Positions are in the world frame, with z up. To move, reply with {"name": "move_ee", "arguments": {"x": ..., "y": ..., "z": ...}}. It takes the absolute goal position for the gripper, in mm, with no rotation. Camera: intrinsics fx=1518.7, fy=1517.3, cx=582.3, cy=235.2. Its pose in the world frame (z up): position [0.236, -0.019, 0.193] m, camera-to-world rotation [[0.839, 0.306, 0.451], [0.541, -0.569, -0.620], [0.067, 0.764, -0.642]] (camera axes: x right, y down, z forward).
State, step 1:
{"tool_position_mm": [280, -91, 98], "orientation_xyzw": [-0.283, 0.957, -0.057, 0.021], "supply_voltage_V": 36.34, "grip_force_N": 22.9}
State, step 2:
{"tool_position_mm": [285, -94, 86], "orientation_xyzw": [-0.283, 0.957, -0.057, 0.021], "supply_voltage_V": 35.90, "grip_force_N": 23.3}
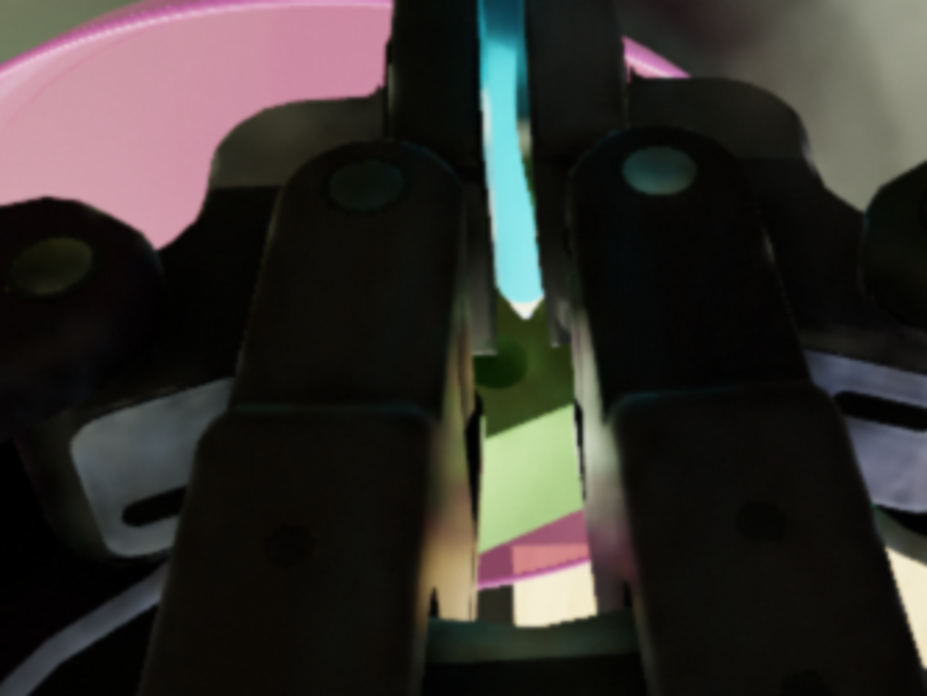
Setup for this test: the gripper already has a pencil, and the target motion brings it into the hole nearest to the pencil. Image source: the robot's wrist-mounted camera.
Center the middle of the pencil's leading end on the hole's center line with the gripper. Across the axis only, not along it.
{"name": "move_ee", "arguments": {"x": 283, "y": -95, "z": 83}}

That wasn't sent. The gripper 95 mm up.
{"name": "move_ee", "arguments": {"x": 285, "y": -94, "z": 181}}
